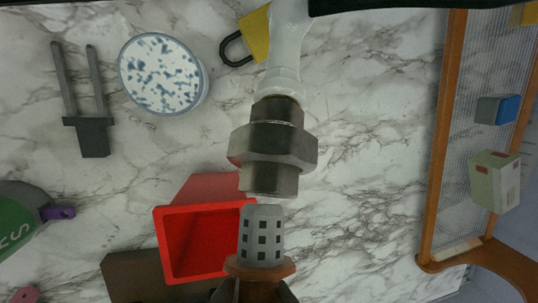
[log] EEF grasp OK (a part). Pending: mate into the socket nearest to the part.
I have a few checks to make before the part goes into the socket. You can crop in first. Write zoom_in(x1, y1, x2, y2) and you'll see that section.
zoom_in(180, 123, 360, 303)
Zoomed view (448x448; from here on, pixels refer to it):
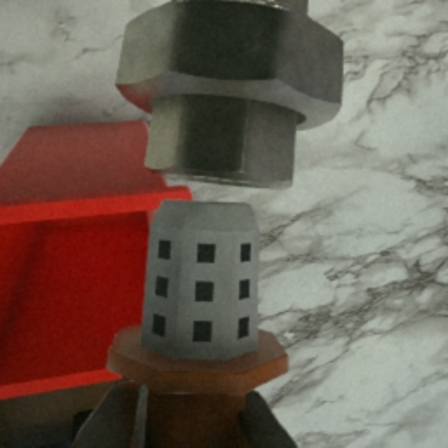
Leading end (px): (205, 201)
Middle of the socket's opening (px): (220, 181)
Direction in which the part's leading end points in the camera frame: [0.04, -0.96, 0.27]
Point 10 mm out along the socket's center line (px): (214, 240)
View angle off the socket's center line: 87°
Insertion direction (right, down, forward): [0.11, -0.95, 0.28]
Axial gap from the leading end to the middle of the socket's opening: 0.004 m
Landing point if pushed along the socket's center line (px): (208, 178)

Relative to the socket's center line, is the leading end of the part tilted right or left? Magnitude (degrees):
4° left

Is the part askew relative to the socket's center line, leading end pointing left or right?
Left

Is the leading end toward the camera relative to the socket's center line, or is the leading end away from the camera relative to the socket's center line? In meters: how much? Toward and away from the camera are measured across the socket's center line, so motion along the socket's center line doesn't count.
Hard to tell from this view: somewhere between 0.021 m toward and 0.005 m away. A closer look or another angle would help.

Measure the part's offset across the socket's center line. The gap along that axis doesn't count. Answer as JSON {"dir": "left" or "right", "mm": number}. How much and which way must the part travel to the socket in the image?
{"dir": "right", "mm": 2}
